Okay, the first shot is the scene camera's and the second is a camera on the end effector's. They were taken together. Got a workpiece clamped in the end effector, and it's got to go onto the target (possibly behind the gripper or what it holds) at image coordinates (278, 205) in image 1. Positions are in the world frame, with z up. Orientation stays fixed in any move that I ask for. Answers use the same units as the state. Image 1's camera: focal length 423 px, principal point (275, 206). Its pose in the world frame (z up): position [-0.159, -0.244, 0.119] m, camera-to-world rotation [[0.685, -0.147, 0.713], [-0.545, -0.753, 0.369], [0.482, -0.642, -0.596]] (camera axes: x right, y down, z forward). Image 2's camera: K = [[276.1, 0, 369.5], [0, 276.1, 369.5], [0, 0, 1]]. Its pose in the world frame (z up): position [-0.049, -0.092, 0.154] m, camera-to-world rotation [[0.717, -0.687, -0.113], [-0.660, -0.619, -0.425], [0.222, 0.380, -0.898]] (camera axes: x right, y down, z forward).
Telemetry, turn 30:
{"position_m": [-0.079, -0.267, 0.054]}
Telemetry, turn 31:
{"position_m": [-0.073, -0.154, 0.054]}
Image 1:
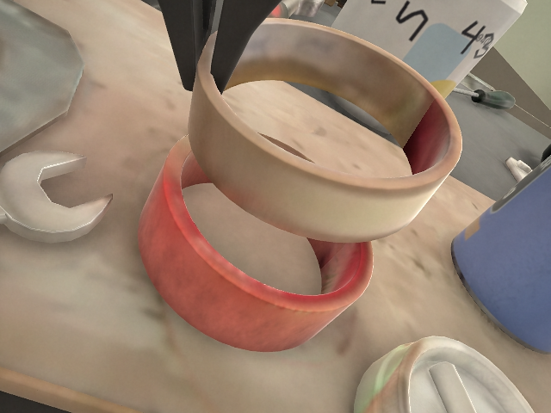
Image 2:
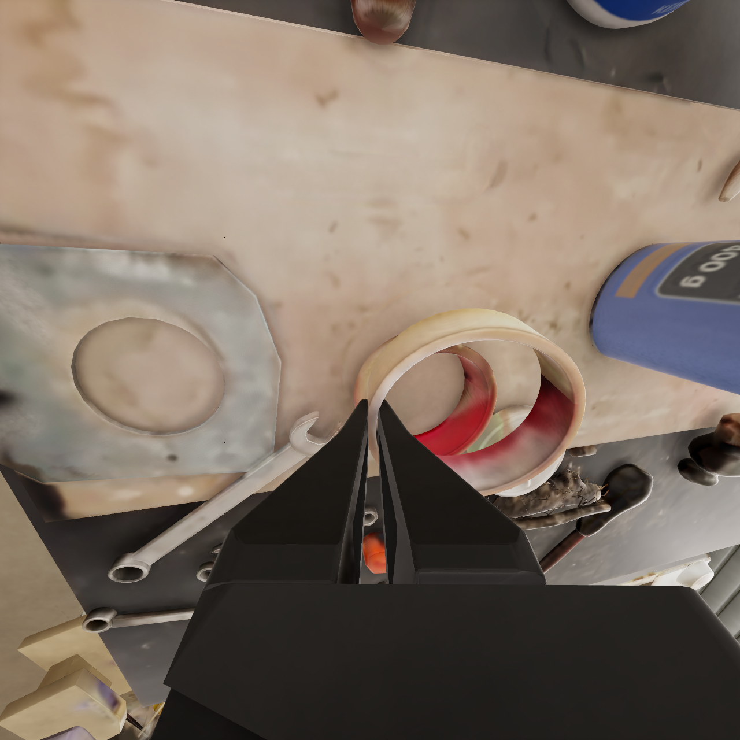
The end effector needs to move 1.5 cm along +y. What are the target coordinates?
[-0.073, -0.139, 0.054]

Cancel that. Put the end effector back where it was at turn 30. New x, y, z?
[-0.079, -0.267, 0.054]

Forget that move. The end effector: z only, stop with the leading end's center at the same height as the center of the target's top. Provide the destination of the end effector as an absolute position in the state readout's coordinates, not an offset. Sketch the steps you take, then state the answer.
Now at [-0.073, -0.154, 0.054]
Move by [0.000, 0.000, -0.016]
x: -0.073 + 0.000 = -0.073
y: -0.154 + 0.000 = -0.154
z: 0.054 - 0.016 = 0.038
=> [-0.073, -0.154, 0.038]
